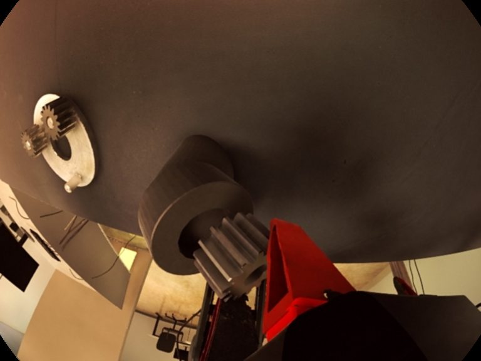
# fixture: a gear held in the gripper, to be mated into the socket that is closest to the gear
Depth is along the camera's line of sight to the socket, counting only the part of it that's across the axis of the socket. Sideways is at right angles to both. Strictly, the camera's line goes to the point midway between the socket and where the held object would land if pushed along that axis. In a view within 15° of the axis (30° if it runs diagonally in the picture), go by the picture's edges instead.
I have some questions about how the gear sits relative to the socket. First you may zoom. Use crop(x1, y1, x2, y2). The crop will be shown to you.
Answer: crop(110, 130, 300, 320)
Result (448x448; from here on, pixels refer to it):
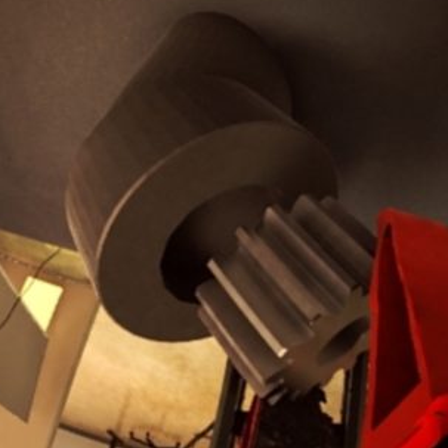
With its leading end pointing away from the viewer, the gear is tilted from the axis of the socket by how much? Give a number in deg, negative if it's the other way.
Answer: -4
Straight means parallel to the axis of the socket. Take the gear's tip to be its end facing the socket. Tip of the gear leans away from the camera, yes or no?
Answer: No
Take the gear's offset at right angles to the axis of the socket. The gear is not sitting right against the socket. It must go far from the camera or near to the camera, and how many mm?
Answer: Far from the camera, by 11.4 mm.
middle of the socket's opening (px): (231, 249)
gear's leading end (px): (274, 265)
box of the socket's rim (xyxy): [160, 183, 293, 304]
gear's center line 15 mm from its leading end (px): (314, 309)
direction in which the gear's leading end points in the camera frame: [-0.61, -0.48, 0.63]
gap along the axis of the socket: 21.2 mm
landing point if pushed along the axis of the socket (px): (229, 215)
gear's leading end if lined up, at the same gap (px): (273, 299)
